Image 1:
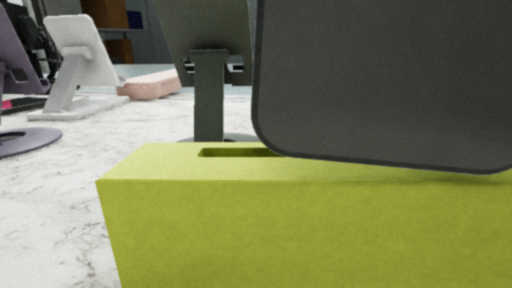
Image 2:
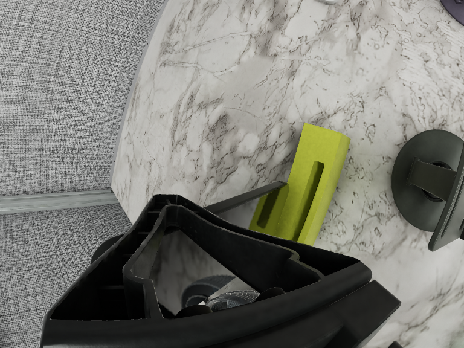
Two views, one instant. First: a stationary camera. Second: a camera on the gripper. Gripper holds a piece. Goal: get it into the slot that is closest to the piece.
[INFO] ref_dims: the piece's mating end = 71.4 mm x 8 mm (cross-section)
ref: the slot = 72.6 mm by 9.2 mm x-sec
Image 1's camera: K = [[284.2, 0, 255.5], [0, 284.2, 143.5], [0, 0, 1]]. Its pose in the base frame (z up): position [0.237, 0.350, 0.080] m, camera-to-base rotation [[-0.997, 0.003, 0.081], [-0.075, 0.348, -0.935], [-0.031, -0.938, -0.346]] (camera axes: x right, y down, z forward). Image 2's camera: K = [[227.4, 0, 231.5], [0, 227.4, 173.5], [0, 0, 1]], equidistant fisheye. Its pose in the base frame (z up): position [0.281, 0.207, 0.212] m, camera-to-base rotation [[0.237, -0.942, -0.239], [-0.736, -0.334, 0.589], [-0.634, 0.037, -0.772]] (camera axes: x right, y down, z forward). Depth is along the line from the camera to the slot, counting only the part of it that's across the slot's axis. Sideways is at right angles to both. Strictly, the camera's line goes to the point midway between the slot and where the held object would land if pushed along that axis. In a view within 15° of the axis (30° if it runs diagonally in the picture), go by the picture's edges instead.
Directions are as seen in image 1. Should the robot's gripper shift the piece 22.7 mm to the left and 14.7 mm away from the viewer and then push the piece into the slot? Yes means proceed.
No. Swing the piece's tail end 4° to the left and 4° toward the viewer, pivoting on its leading end. Twist it 2° anticlockwise, as seen from its tail end. Then make that move, and slide it straight in.
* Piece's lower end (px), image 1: (377,162)
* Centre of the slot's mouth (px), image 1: (301,152)
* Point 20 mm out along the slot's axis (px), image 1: (303,94)
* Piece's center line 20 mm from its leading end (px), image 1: (392,89)
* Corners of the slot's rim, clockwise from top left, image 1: (202,147), (404,147), (416,157), (195,157)
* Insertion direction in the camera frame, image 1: [0.03, 0.94, 0.35]
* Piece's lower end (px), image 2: (276,218)
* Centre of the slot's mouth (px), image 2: (305,205)
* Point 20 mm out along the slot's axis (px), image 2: (295,209)
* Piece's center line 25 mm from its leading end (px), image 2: (260,227)
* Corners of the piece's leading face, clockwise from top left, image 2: (282,184), (290,188), (269,247), (262,243)
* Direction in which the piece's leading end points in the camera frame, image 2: [0.61, -0.14, 0.78]
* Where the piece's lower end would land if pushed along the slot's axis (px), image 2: (278,217)
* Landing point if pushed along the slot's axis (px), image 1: (375,177)
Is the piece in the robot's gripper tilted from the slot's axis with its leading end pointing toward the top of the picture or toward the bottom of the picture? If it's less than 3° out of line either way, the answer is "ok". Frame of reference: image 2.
Up
